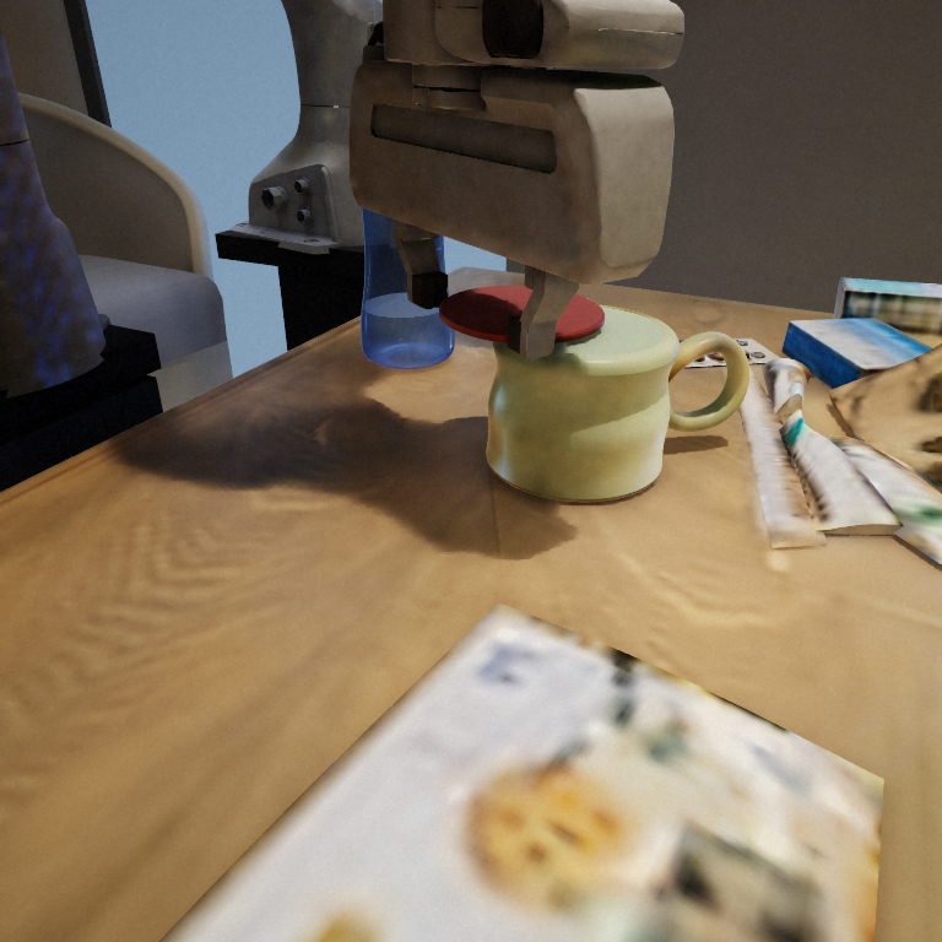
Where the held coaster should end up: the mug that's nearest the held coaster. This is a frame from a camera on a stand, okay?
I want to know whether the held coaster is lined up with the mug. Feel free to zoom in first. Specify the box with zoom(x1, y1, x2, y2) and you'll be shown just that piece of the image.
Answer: zoom(270, 120, 800, 650)
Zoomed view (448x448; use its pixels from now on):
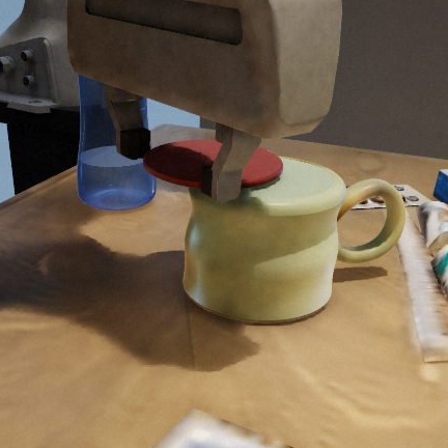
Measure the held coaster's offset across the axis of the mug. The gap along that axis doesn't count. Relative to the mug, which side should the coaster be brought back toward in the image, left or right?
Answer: Right
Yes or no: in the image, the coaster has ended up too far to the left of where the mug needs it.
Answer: Yes
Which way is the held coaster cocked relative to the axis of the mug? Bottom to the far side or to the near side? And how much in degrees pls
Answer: 1° to the far side
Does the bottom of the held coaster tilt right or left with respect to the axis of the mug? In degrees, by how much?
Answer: 1° left
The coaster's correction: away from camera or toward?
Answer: Toward the camera.
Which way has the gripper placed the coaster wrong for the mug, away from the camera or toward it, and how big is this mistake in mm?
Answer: Away from the camera, 6.0 mm.
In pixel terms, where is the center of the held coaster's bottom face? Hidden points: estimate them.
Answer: [212, 165]
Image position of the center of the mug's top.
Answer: [266, 175]
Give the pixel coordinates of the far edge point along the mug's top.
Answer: [265, 154]
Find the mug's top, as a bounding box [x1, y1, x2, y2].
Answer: [193, 154, 342, 201]
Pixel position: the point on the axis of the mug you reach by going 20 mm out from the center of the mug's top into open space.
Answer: [269, 144]
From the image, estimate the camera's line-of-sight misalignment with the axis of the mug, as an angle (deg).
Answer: 72
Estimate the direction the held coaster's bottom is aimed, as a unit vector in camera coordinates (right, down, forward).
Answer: [-0.02, 0.87, 0.50]
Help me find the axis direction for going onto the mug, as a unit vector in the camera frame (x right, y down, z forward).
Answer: [-0.01, 0.87, 0.49]
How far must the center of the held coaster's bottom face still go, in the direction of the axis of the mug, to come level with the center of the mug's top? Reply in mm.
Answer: 3.3 mm
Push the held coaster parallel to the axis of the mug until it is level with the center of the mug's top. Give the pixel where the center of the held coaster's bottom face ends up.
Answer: [212, 170]
